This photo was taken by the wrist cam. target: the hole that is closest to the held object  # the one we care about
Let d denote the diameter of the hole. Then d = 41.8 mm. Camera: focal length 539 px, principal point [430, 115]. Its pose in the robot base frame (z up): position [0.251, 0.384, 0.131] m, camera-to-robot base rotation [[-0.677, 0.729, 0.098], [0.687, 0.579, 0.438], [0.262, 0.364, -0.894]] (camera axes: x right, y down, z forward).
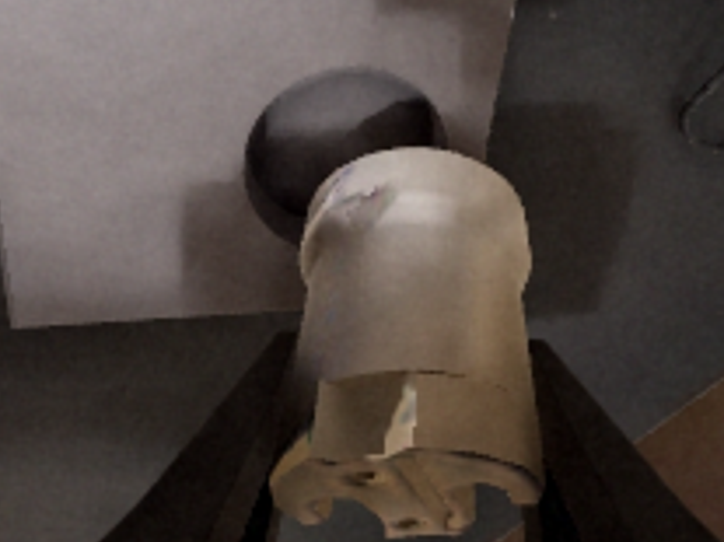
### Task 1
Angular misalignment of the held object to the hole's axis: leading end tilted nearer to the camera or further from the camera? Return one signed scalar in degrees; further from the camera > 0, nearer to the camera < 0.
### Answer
-12

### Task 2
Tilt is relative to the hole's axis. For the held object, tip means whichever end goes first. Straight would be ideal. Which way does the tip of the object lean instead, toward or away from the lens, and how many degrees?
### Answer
Toward the lens, 12°

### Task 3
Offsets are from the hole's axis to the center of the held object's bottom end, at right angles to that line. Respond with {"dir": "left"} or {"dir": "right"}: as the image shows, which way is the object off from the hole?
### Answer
{"dir": "right"}

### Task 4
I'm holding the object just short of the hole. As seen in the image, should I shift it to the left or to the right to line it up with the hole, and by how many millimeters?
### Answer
To the left, 8.0 mm

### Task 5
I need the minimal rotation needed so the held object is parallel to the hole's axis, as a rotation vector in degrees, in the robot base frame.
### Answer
[1, -22, 0]

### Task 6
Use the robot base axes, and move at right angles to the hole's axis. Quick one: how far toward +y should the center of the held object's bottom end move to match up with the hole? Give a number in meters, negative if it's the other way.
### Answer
-0.0126

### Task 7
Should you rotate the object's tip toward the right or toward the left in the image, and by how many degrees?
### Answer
Toward the left, 18°

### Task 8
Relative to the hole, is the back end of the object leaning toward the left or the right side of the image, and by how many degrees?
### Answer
Toward the left side, 18 degrees

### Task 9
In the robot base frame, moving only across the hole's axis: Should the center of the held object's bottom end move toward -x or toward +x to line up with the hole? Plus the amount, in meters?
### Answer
+x, 0.0020 m

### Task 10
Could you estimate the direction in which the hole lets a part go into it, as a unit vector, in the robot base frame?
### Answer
[0.00, 0.00, -1.00]

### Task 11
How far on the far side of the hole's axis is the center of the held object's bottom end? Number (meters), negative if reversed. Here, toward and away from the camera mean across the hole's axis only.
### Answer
0.0099

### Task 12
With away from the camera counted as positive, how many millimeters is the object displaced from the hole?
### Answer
9.9 mm
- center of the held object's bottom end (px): [416, 225]
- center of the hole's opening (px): [350, 166]
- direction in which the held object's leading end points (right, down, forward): [0.00, -0.62, 0.78]
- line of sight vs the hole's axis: 28 degrees
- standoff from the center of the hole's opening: 0.0128 m
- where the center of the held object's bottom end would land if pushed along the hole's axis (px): [401, 192]
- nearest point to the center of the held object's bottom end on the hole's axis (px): [360, 198]
